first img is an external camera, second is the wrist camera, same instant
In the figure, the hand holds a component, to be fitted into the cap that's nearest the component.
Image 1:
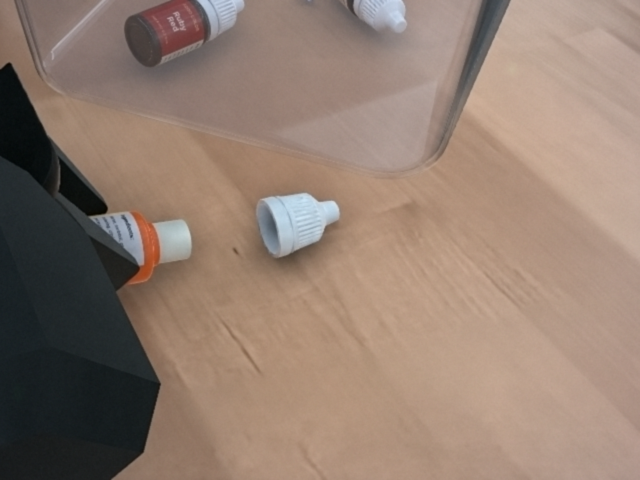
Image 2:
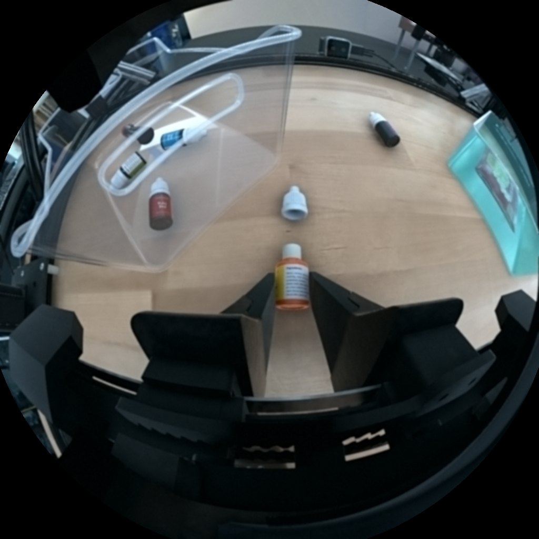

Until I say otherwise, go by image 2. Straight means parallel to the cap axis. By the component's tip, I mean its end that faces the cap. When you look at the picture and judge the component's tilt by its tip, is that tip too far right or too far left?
The tip is too far left.
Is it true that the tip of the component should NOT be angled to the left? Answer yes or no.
yes
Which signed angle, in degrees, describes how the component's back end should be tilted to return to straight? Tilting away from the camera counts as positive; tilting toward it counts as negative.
+10°
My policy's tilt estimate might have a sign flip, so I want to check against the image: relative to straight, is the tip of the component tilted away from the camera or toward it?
The tip is tilted away from the camera.
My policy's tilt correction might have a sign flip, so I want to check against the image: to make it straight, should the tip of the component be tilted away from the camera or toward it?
The tip should be tilted toward the camera.
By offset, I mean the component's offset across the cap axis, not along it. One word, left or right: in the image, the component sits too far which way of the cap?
left
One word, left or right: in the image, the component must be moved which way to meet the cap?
right
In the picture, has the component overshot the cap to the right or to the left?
It has overshot to the left.
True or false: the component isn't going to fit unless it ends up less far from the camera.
False
